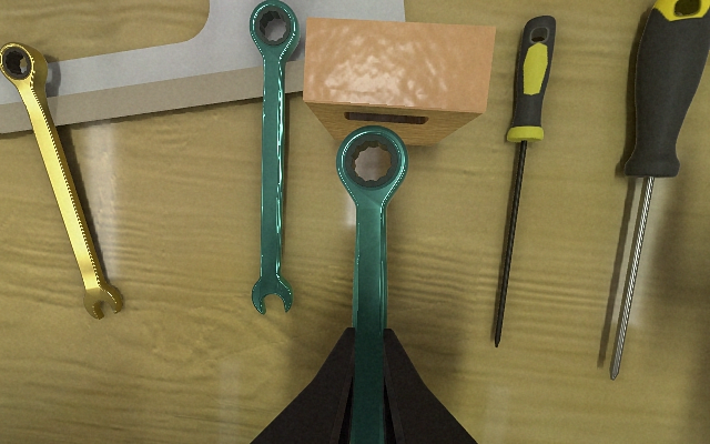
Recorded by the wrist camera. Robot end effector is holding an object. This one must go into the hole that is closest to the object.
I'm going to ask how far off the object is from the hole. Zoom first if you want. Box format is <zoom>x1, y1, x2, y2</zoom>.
<zoom>210, 50, 510, 350</zoom>
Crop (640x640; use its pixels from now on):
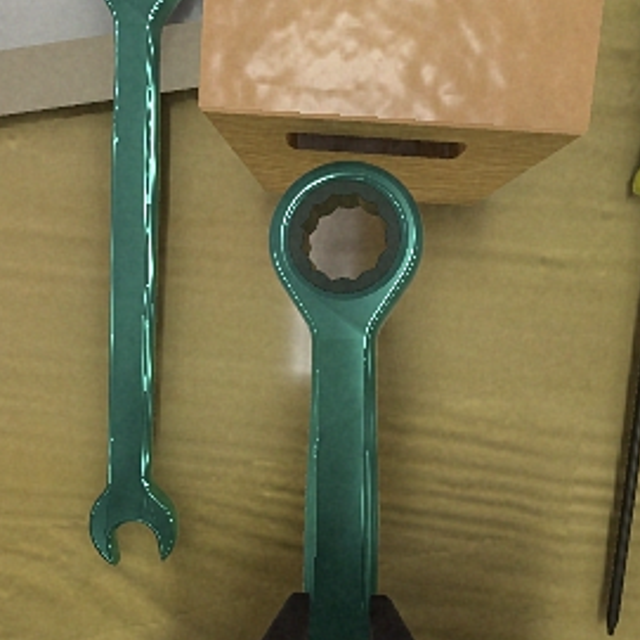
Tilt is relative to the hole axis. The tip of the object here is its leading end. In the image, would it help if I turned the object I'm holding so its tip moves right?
Yes
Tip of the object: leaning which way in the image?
Left
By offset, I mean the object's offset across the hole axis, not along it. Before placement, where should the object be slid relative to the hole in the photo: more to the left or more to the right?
It should be slid more to the right.
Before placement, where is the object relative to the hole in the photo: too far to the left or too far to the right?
It's too far to the left.
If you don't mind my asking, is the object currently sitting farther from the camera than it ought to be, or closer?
closer
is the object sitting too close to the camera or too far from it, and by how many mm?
too close to the camera, 3.5 mm
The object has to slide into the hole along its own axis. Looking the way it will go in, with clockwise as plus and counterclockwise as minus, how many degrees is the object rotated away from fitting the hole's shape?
-7°
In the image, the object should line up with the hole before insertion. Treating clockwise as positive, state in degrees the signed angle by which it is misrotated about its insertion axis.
-7°
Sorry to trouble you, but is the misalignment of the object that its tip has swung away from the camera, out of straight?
Yes
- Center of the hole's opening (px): (374, 146)
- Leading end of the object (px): (347, 165)
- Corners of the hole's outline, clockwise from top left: (282, 131), (470, 143), (456, 159), (289, 148)
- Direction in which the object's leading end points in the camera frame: [0.02, -1.00, 0.02]
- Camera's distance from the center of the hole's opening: 11.7 cm
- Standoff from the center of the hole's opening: 4.1 mm
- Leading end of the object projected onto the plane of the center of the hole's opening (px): (349, 140)
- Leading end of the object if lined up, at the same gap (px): (372, 170)
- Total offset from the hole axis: 5.5 mm
